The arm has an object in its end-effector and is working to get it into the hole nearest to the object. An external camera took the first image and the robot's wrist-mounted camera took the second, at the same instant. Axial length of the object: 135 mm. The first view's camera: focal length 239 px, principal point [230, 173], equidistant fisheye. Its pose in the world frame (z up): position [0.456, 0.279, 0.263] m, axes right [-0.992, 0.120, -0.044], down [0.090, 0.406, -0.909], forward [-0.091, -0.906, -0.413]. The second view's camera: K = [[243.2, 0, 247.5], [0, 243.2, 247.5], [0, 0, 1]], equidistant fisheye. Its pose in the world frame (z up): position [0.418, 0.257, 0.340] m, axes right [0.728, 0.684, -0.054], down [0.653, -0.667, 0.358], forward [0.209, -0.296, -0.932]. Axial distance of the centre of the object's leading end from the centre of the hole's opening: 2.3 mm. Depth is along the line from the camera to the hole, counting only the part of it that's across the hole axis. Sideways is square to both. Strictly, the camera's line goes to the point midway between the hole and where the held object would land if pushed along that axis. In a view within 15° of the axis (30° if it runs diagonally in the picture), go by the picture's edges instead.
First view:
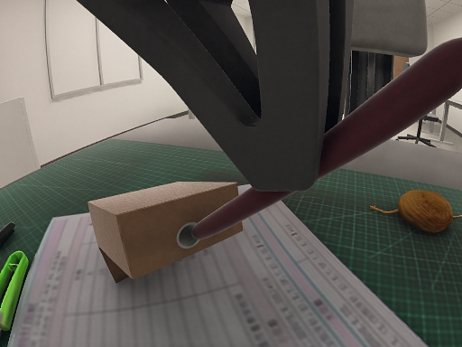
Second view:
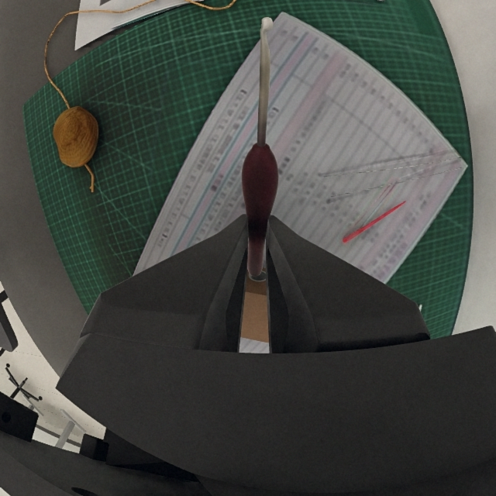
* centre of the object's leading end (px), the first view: [197, 233]
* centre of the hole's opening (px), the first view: [189, 235]
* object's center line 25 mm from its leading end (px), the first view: [229, 214]
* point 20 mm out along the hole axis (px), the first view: [224, 245]
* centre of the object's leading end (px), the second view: [254, 273]
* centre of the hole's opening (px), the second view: [258, 275]
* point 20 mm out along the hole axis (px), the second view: [259, 250]
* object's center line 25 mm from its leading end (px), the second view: [255, 256]
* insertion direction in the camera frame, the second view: [-0.01, 0.80, 0.61]
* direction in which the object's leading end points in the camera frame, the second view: [0.00, 0.44, 0.90]
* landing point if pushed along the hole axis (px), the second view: [254, 275]
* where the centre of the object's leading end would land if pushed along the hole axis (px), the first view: [194, 232]
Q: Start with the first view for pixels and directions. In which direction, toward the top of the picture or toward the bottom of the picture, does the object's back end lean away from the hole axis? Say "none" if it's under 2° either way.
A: up
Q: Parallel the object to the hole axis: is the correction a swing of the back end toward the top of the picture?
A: no
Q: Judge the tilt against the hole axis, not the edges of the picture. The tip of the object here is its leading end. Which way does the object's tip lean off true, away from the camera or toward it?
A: Away
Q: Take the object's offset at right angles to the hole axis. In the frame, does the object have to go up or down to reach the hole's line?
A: It has to go down in the frame.
